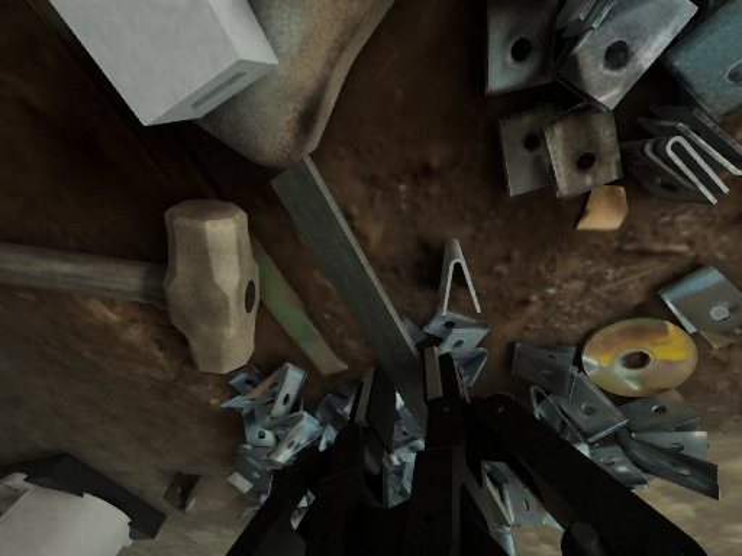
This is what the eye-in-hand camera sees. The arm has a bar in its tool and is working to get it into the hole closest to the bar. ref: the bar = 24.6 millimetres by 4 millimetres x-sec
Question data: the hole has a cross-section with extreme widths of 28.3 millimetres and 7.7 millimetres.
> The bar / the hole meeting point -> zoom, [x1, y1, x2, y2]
[10, 0, 460, 450]
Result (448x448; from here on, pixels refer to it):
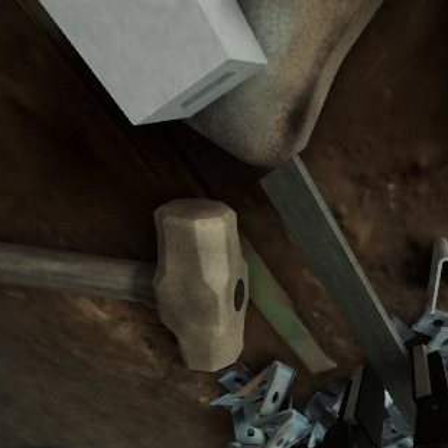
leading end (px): [277, 168]
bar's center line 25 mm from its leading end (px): [308, 220]
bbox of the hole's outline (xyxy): [169, 72, 236, 111]
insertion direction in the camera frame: [-0.43, -0.79, -0.44]
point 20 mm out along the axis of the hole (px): [235, 144]
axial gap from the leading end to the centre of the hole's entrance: 34.9 mm
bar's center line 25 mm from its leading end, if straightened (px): [307, 219]
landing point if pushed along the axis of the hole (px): [225, 79]

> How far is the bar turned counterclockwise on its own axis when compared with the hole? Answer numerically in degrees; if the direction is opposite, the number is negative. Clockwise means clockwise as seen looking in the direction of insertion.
20

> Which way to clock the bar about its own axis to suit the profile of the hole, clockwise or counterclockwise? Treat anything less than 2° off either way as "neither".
clockwise

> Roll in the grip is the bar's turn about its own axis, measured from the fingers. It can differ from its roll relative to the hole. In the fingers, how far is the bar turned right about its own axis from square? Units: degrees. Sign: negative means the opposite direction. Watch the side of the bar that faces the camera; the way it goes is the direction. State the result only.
-23

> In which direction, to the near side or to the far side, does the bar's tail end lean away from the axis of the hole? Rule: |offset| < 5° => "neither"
near side

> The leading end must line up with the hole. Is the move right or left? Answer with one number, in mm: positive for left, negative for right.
9.5

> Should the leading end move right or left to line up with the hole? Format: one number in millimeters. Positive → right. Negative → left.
-9.5
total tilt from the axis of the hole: 10°
